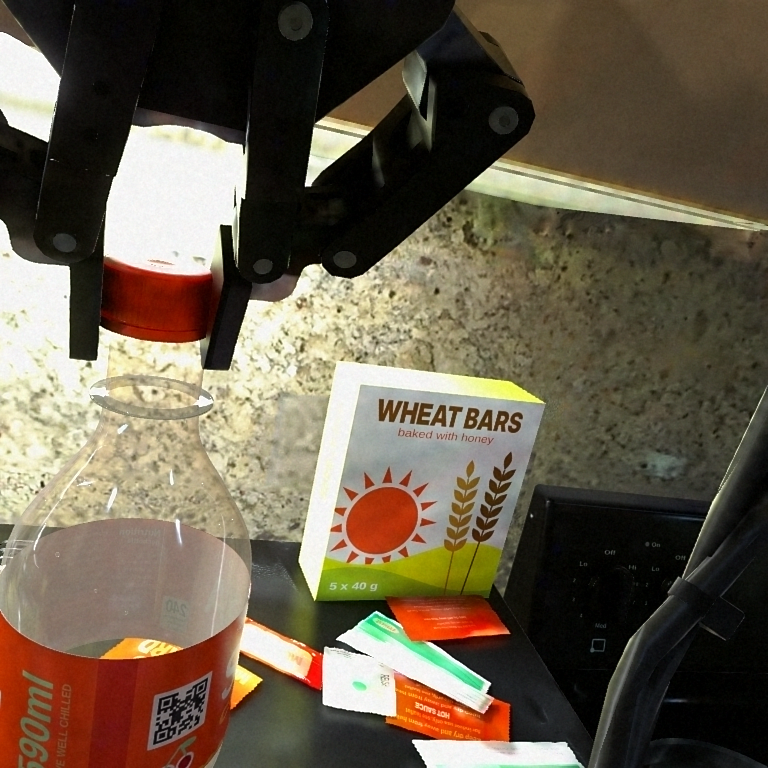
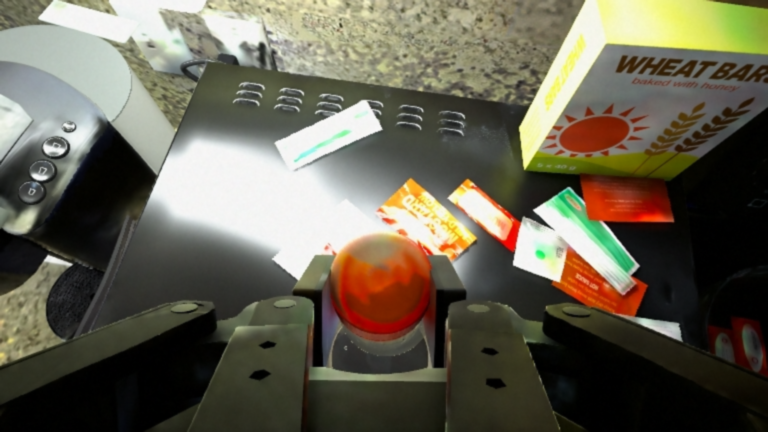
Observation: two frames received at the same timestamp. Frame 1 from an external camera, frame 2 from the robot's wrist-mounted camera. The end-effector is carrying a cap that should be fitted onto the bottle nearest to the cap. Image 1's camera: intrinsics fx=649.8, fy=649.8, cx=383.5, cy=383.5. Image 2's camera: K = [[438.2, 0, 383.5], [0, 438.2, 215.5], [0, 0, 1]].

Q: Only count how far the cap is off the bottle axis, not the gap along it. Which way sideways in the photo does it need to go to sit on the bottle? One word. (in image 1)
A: right
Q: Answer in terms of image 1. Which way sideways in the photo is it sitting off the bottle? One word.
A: left
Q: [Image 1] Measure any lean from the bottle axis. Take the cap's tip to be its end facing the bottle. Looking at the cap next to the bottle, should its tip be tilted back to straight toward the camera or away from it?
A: Its tip should be tilted back toward the camera.
